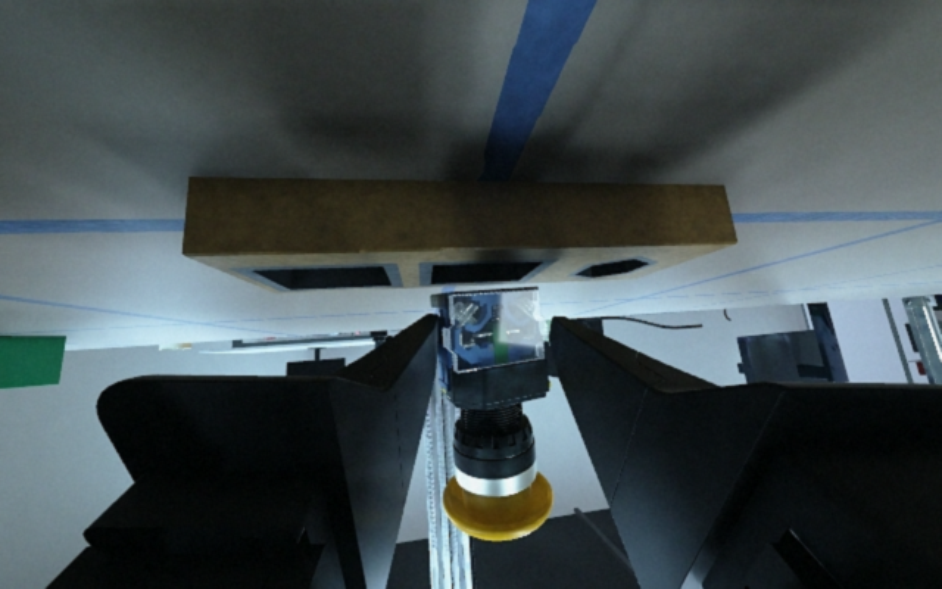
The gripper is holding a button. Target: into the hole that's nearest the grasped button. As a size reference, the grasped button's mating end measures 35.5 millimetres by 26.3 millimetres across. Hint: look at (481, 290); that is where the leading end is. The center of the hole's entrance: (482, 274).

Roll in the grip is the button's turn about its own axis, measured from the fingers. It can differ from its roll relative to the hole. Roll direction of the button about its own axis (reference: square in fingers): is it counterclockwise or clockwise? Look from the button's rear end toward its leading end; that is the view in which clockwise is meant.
clockwise
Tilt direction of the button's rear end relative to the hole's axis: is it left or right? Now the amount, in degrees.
left, 1 degree
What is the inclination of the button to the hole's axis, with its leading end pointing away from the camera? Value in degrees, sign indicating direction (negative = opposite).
-10
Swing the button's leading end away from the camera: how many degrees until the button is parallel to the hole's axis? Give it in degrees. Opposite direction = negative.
10
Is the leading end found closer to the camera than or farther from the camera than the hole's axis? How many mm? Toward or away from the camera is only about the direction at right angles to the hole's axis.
Unclear from this view: somewhere between 8.0 mm closer and 2.0 mm farther. I'd look again from closer, or from another side.
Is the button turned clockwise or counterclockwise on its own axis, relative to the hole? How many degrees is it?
clockwise, 11 degrees
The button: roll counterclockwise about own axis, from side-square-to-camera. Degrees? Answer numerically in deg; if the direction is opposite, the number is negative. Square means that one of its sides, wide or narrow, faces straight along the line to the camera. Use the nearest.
-23
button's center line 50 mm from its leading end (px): (491, 430)
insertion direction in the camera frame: [-0.07, -0.98, 0.18]
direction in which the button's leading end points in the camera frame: [-0.07, -1.00, 0.01]
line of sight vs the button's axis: 89 degrees
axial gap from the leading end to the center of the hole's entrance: 6.1 mm
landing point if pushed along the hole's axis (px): (480, 274)
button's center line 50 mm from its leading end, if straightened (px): (494, 439)
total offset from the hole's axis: 0.7 mm
